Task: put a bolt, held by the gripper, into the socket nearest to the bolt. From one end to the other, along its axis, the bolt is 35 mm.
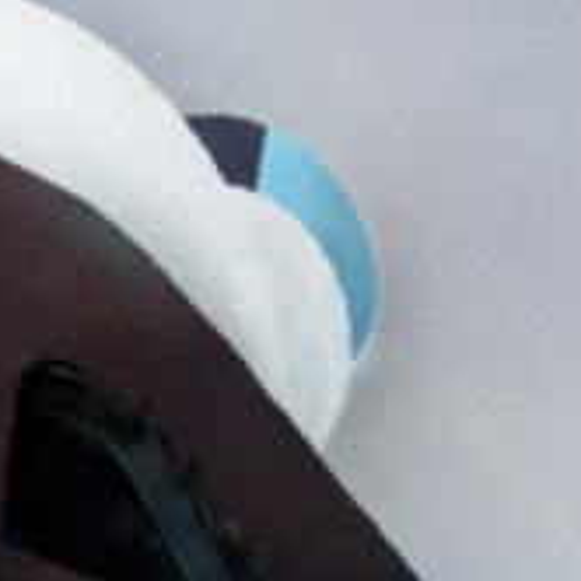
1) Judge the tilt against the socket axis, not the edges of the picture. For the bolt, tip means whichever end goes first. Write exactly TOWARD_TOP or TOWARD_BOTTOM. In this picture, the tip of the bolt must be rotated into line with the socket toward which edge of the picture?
TOWARD_TOP
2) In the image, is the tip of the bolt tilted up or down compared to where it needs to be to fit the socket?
down
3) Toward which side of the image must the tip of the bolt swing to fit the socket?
Left
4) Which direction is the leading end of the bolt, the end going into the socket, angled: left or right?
right
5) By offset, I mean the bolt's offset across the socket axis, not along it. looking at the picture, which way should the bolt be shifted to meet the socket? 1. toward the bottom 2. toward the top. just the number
2
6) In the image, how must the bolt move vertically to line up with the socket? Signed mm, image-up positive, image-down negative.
+0.8 mm
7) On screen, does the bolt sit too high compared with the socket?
No
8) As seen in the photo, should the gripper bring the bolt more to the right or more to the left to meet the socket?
It should bring it more to the left.
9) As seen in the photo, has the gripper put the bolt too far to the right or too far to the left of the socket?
It has put it too far to the right.
